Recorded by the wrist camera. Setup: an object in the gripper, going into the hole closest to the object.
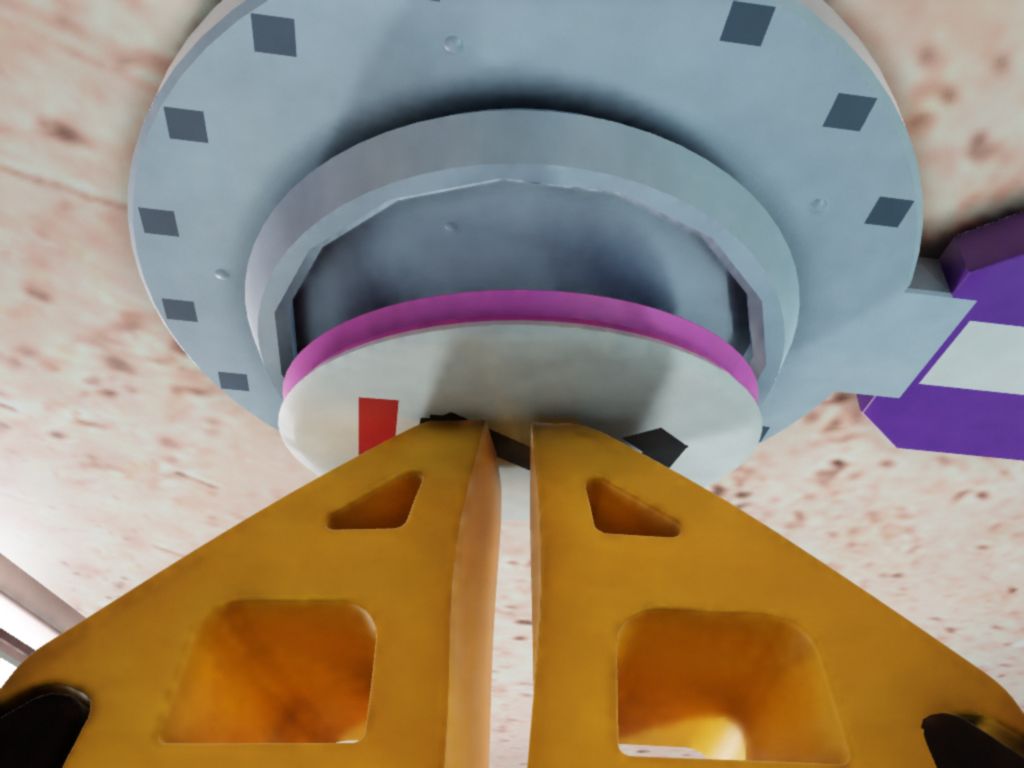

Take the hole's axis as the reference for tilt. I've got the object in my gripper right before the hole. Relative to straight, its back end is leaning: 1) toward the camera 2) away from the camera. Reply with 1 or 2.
2

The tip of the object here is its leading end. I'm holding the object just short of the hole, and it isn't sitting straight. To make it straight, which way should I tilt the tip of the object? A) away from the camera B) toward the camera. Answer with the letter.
A
